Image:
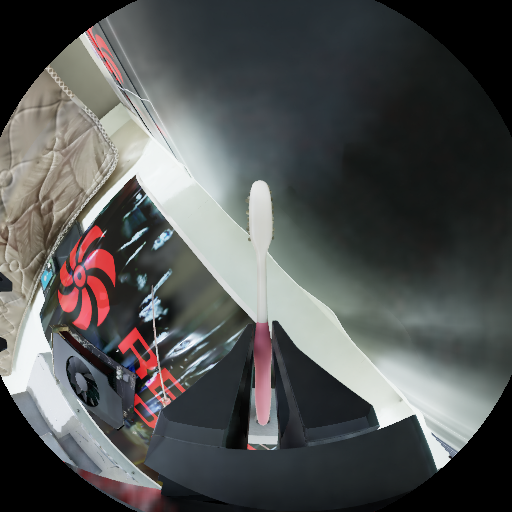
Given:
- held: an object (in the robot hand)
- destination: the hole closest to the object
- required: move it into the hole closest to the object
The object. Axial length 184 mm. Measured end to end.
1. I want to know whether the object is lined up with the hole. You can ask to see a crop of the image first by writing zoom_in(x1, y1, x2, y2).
zoom_in(200, 380, 300, 480)
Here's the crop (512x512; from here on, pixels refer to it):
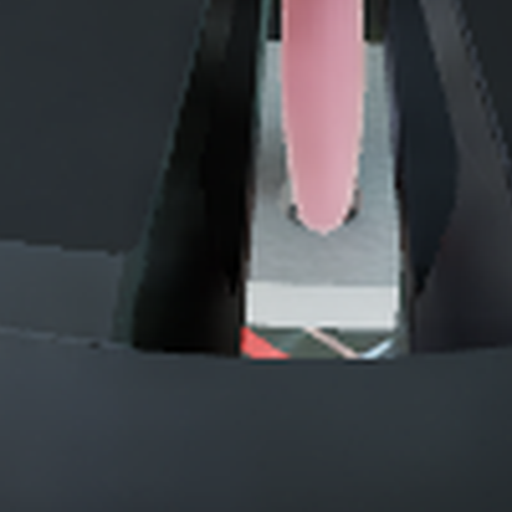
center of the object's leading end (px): [323, 226]
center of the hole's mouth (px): [321, 198]
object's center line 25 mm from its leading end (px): [322, 152]
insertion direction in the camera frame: [0.03, 0.97, 0.23]
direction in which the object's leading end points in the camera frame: [0.02, 0.98, 0.18]
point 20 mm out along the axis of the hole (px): [320, 143]
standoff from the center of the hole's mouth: 1 mm
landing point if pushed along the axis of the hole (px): [323, 230]
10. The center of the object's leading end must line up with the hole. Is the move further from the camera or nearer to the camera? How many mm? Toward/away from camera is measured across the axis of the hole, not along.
7 mm further
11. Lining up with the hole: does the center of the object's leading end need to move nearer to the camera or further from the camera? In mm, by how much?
7 mm further
